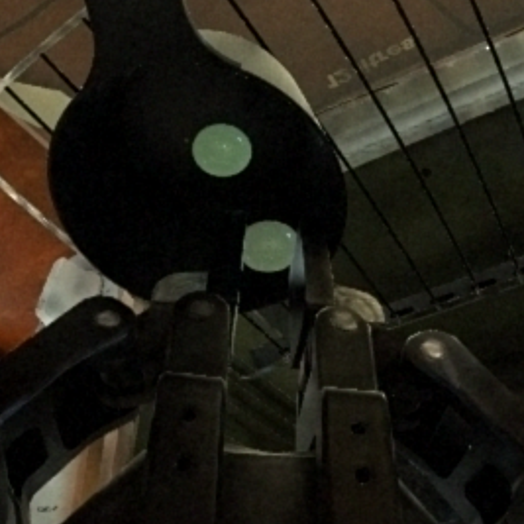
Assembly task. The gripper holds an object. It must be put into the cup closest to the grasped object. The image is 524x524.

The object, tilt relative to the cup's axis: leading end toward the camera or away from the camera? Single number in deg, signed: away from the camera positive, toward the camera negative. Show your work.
If it were straight, the object would be seen about 45° from end-on
It's seen about 44° from end-on
Its tail end leans 45 - 44 = 1° toward the camera, so its leading end points away from the camera
So: 1
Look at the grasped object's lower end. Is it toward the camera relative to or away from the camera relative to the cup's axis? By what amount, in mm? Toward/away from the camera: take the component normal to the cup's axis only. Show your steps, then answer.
Leading end at [269, 238], cup at [195, 211]
Gap along the axis ≈ 1.8 mm
Pushed straight in, it lands at [269, 233]
Its miss has a component of 12.6 px away from the camera
Scale that way ≈ 2.61 px/mm
Offset = 12.6 / 2.61 = 4.8 mm
So: 4.8 mm away
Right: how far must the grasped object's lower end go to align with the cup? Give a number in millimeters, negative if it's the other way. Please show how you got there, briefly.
Leading end at [269, 238], cup at [195, 211]
Gap along the axis ≈ 1.8 mm
Pushed straight in, it lands at [269, 233]
Its miss has a component of 75.8 px right
Scale that way ≈ 3.63 px/mm
Offset = 75.8 / 3.63 = 20.9 mm
So: -20.9
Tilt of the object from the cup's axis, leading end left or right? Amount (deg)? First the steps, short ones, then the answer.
Leading end at [269, 238]
10 mm back along its center line: [267, 265]
If it were straight, that would be at [267, 265]
The difference has a component of 0.1 px right
At about 3.77 px/mm, that's 0.1 / 3.77 = 0.0 mm
Its tail end leans asin(0.0 / 10) = 0° that way
So: 0 degrees
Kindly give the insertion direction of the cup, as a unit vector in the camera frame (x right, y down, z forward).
[0.01, -0.76, 0.65]
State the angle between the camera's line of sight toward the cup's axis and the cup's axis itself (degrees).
44
